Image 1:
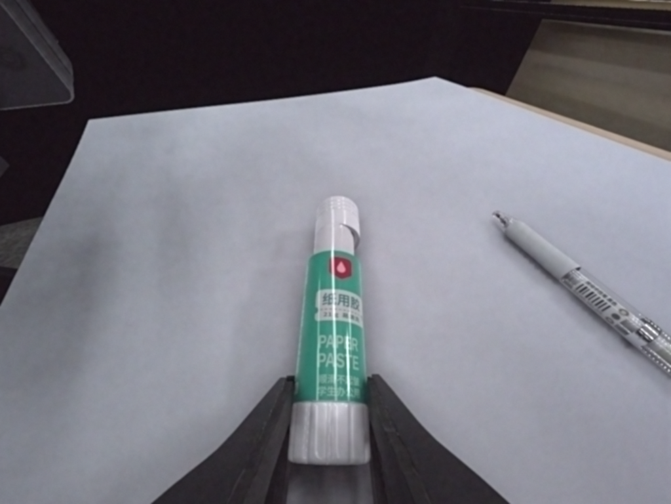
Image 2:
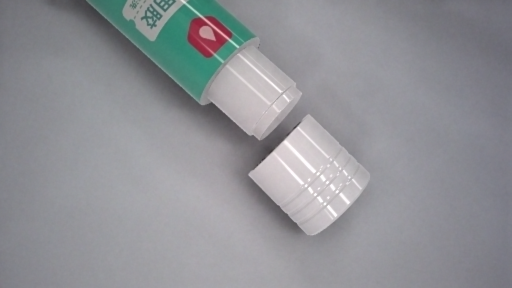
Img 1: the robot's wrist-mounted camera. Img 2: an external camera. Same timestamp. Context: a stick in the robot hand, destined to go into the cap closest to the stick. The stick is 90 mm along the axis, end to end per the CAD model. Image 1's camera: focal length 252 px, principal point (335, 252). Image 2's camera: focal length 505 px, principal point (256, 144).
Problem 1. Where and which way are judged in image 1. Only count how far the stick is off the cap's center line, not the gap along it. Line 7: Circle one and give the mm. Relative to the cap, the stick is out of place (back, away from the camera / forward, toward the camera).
Forward, toward the camera, 9 mm
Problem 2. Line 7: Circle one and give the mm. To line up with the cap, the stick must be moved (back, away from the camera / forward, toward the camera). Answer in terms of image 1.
Back, away from the camera, 9 mm
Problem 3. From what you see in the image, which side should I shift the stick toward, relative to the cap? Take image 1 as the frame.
The right
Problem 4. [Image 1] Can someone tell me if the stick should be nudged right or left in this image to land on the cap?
It should be nudged right.
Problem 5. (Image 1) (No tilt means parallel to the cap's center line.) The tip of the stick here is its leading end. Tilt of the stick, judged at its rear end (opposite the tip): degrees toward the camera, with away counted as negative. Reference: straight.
-6°
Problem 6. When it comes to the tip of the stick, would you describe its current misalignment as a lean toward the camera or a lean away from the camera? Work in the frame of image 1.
Toward
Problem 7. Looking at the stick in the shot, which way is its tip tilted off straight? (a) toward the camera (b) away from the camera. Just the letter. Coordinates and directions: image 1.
a
